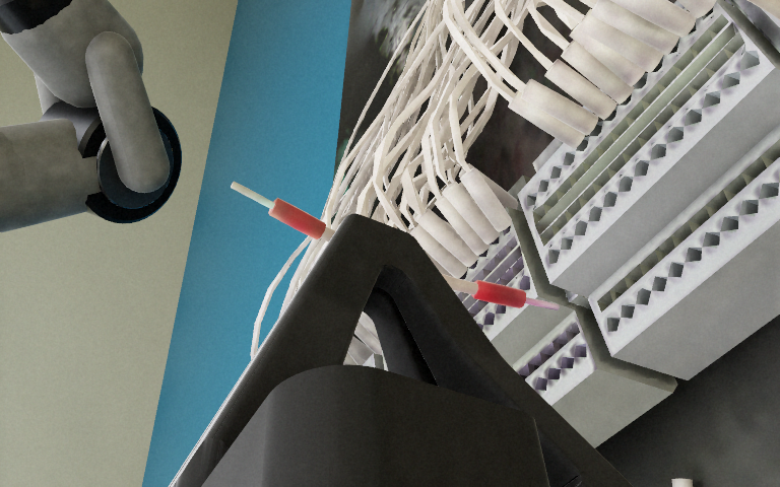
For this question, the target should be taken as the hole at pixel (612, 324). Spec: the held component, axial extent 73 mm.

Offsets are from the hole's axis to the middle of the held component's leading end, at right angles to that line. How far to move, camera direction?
6.6 mm away from the camera.
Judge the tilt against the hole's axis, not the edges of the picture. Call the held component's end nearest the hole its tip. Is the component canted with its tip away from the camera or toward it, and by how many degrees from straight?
Tip toward the camera, 5°
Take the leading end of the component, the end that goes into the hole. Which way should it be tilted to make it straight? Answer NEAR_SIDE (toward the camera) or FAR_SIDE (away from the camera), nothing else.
FAR_SIDE
